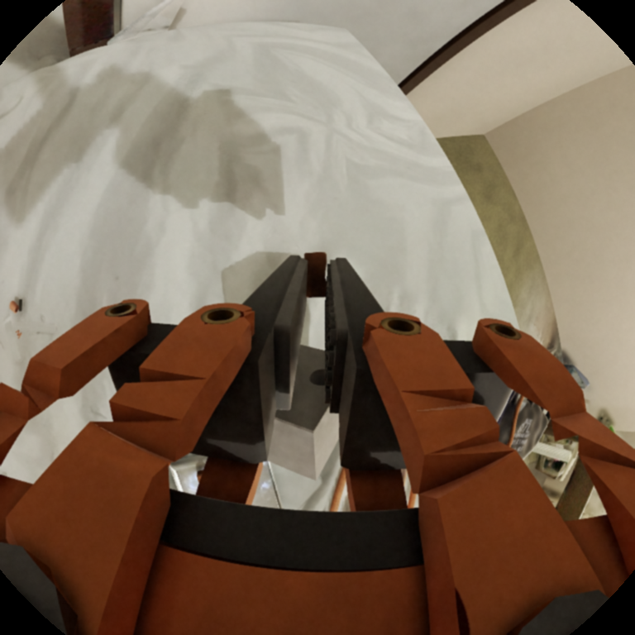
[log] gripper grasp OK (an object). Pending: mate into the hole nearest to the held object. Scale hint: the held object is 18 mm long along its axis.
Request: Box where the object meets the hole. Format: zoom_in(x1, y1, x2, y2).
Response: zoom_in(190, 190, 410, 410)
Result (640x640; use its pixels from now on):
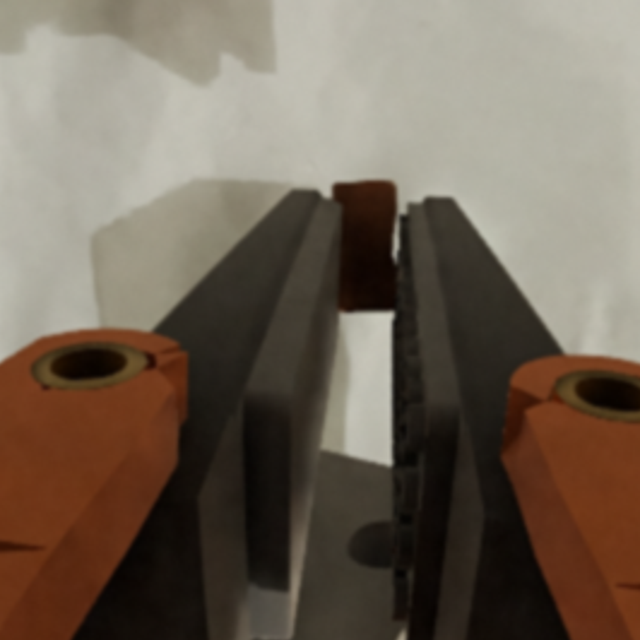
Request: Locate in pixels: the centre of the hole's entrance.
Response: (386, 544)
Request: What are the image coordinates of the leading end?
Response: (368, 312)
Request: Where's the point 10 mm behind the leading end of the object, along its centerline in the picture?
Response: (366, 238)
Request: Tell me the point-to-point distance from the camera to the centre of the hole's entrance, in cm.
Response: 11.8 cm
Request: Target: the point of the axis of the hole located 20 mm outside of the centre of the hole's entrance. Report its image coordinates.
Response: (385, 426)
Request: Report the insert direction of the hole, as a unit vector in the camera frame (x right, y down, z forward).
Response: [0.02, 0.89, 0.46]
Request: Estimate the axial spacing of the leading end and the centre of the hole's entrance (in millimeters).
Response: 32
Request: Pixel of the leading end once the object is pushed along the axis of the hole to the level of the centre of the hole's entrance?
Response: (373, 506)
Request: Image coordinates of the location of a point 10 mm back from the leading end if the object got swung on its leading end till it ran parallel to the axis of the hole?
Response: (366, 242)
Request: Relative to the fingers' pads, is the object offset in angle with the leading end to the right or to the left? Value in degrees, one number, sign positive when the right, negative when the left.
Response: 5
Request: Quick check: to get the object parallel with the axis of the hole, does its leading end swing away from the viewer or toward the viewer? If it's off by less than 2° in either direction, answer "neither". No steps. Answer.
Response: Away
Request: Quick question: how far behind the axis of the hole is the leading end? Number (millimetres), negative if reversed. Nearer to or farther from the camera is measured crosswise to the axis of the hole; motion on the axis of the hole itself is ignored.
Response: 9
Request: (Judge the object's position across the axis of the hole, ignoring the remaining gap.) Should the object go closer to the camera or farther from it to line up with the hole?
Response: Closer
